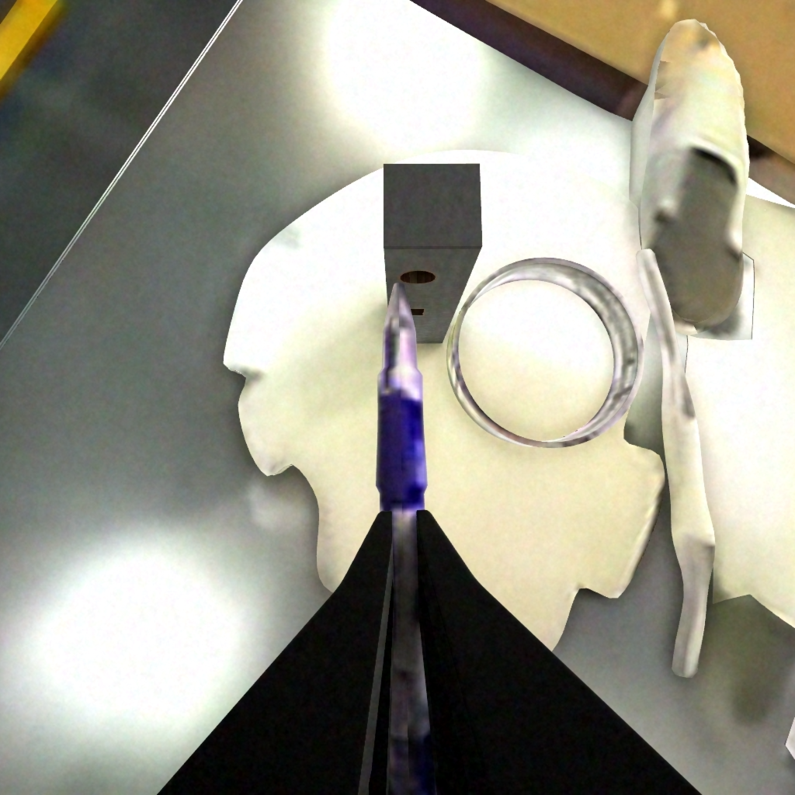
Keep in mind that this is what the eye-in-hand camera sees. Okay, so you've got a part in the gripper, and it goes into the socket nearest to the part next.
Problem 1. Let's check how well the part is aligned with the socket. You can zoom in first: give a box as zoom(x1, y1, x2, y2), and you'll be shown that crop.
zoom(290, 230, 450, 390)
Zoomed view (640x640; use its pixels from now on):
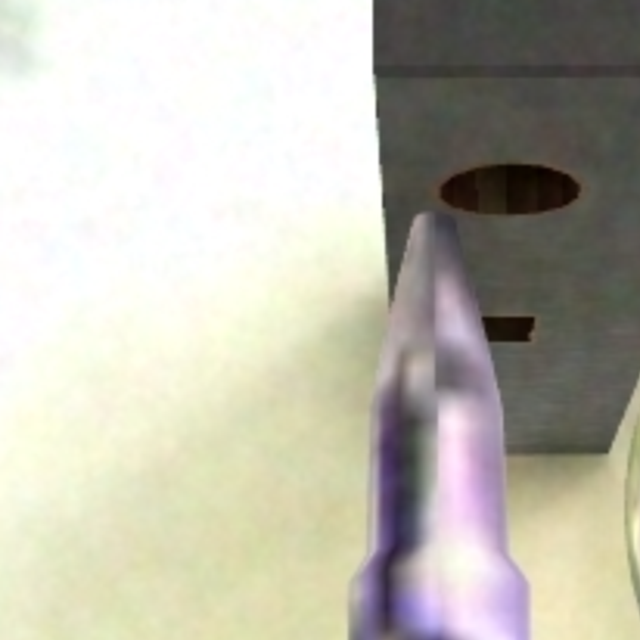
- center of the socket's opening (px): [509, 192]
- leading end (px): [433, 219]
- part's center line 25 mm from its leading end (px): [440, 569]
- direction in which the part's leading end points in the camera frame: [-0.02, -0.98, 0.18]
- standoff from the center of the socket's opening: 3.5 mm
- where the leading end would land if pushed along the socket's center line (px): [433, 170]
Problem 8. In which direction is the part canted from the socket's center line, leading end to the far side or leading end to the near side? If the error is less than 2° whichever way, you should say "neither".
far side
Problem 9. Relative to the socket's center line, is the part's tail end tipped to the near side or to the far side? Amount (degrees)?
near side, 3°
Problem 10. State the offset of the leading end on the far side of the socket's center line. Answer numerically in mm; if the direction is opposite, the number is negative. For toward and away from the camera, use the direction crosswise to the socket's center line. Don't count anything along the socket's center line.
-3.9
